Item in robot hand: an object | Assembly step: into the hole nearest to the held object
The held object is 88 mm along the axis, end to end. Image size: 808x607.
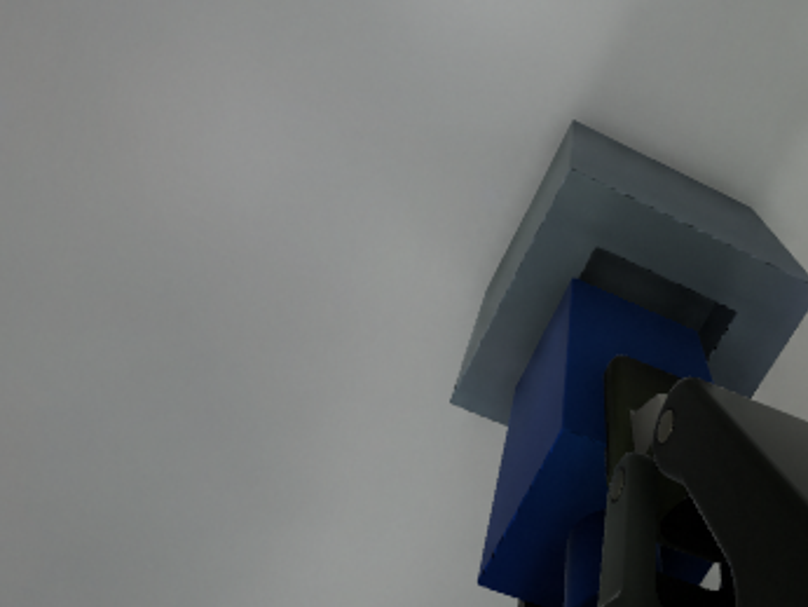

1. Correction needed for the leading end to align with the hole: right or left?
Right
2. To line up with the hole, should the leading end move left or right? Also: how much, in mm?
Right, 8.7 mm
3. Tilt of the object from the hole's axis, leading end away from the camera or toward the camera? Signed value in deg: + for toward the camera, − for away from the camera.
0
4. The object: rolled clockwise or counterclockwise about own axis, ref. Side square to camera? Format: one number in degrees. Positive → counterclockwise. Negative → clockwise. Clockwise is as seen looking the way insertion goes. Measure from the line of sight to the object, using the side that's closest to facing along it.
-28
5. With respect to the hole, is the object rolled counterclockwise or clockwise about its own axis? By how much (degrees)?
Counterclockwise, 1°
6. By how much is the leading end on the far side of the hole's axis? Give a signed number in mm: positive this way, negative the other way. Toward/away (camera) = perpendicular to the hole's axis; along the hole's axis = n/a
4.0
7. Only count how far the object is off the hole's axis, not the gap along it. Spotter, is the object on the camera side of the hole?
No
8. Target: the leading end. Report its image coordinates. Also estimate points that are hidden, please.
(605, 360)
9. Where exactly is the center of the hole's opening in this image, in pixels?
(630, 344)
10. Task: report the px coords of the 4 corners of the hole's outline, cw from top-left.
(596, 246), (738, 312), (662, 434), (524, 377)
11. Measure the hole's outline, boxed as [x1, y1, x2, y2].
[524, 246, 738, 434]
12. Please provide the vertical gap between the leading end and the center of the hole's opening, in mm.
0.7 mm
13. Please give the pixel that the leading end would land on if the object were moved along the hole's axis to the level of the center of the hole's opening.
(605, 358)
